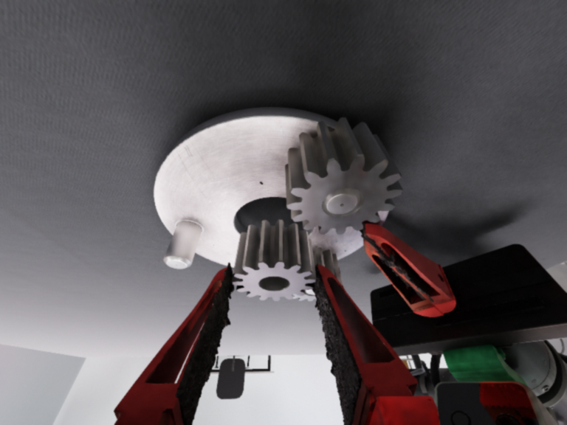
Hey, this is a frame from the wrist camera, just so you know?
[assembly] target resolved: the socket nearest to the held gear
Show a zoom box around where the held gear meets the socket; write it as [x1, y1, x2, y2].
[210, 150, 350, 290]
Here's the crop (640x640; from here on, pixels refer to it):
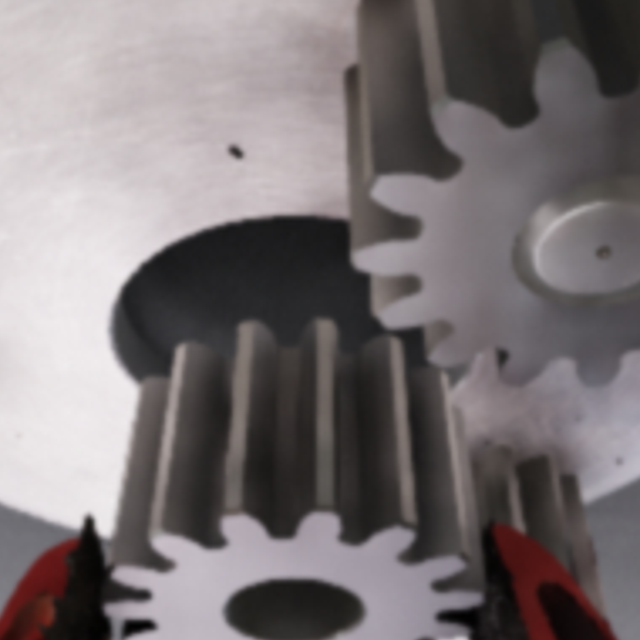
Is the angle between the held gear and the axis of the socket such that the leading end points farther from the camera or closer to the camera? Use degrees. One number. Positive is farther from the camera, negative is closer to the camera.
4.8
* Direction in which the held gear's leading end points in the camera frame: [-0.01, -0.70, 0.71]
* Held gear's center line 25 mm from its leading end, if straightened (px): (296,619)
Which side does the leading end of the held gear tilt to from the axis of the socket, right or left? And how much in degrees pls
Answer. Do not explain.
Right, 0.4 deg
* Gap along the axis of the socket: 13 mm
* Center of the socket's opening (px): (298,347)
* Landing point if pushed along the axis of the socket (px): (299,348)
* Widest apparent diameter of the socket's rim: 367 px
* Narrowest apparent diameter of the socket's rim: 223 px
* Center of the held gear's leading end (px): (298,427)
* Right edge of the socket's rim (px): (481,349)
